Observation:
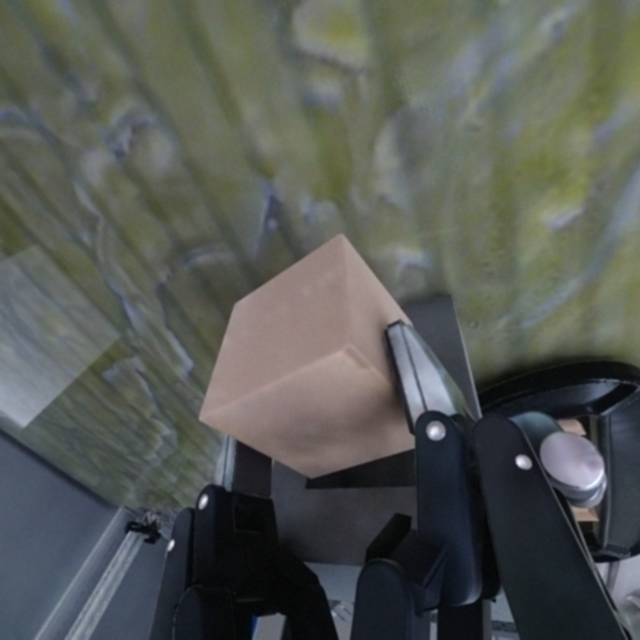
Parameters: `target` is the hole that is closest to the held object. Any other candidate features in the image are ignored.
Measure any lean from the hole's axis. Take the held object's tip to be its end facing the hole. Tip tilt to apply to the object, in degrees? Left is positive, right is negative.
+14°
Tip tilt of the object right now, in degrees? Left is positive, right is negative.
-14°
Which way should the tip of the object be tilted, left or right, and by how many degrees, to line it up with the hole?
Left, 14 degrees
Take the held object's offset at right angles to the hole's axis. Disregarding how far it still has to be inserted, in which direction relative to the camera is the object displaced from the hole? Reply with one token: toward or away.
away
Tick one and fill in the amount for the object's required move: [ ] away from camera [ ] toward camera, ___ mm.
Toward camera, 3 mm
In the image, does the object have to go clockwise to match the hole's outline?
Yes.
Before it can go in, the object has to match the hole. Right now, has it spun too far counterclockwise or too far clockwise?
counterclockwise
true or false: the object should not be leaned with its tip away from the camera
true
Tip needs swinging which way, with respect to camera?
Toward the camera.
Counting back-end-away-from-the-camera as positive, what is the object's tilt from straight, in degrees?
-4 degrees
